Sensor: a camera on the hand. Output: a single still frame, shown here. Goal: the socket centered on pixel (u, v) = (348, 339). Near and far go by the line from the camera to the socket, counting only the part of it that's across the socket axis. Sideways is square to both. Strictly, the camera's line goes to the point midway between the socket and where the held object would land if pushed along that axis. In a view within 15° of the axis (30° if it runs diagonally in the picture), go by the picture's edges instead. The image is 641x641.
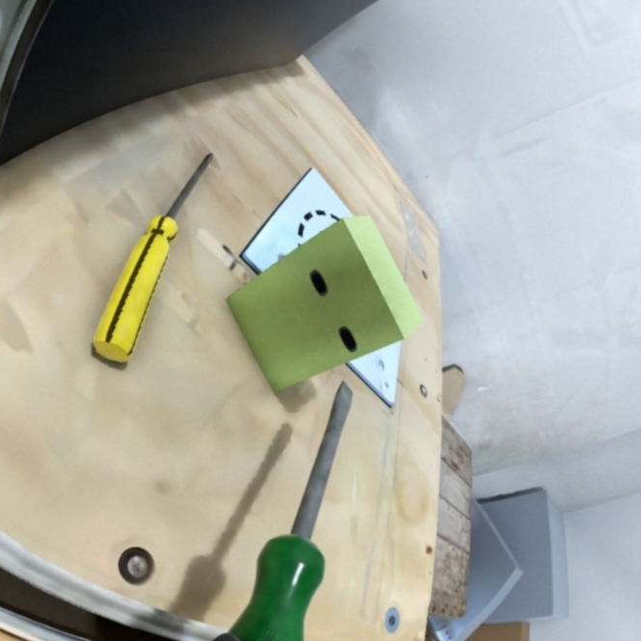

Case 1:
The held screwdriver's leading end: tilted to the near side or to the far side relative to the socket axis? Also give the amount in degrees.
Far side, 5 degrees
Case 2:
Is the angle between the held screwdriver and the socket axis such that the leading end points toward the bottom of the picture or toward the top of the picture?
Up
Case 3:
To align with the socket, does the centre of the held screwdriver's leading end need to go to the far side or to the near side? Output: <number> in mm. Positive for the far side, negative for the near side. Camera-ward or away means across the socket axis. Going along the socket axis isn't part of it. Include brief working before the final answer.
Leading end at x=347, y=386, socket at x=348, y=339
Gap along the axis ≈ 2.3 mm
Pushed straight in, it lands at x=349, y=384
Its miss has a component of 27.7 px to the far side
Scale that way ≈ 1.95 px/mm
Offset = 27.7 / 1.95 = 14.2 mm
Answer: -14.2
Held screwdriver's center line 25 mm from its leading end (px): x=335, y=425
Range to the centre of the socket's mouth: 15.2 cm
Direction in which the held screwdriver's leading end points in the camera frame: [0.16, -0.47, 0.87]
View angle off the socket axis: 32 degrees
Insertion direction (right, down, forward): [0.41, -0.31, 0.86]
